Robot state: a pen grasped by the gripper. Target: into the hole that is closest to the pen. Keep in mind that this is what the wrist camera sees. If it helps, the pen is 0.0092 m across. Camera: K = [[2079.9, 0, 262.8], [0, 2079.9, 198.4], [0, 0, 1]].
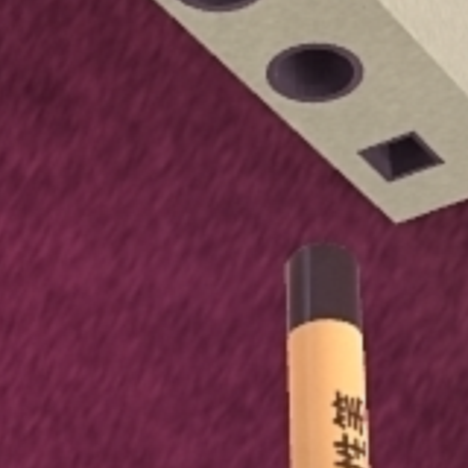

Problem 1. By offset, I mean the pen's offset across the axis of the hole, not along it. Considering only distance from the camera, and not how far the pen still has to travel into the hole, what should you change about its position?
Move it closer to the camera
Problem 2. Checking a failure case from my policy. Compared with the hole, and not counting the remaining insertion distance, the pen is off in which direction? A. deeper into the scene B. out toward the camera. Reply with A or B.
A
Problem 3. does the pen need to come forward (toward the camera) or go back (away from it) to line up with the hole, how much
forward, 4 mm
